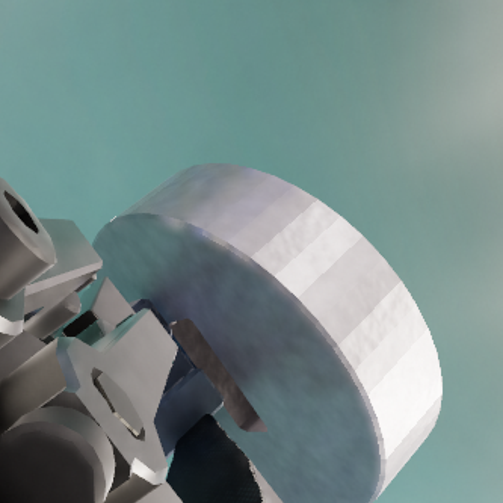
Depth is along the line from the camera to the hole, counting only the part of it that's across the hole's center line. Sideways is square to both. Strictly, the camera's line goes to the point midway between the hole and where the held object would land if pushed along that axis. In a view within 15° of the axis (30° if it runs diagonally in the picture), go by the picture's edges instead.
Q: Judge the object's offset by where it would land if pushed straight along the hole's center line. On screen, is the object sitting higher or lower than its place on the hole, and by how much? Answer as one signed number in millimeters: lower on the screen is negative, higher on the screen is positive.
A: +9.8 mm
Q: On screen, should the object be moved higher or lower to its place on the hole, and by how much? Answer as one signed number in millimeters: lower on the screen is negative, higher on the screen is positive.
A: -9.8 mm
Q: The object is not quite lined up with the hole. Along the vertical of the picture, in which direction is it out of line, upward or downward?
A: Upward
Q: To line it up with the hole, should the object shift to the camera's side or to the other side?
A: the camera's side
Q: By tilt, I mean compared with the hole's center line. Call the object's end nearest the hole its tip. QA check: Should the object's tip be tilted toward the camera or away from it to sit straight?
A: The tip should be tilted 7.0° away from the camera.
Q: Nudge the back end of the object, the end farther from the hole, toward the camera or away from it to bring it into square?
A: Toward the camera
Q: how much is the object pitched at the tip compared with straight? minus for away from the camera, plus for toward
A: +7.0°
